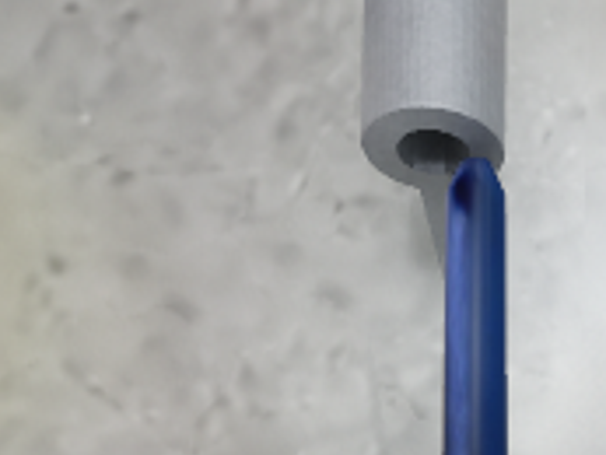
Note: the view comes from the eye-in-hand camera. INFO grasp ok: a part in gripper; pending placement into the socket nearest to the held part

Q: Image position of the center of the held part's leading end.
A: (476, 163)

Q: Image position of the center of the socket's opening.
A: (434, 153)

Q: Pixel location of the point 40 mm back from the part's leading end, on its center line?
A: (476, 411)

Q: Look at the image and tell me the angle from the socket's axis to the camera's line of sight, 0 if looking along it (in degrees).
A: 58.5°

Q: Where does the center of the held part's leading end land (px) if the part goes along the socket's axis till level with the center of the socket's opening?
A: (476, 153)

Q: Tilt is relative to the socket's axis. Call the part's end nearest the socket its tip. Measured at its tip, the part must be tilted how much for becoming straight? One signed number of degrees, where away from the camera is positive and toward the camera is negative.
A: +12.9°

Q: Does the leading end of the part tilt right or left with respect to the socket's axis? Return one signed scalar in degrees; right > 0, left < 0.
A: -1.1

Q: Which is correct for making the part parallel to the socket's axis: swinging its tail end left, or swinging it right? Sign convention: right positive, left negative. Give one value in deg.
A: -1.1
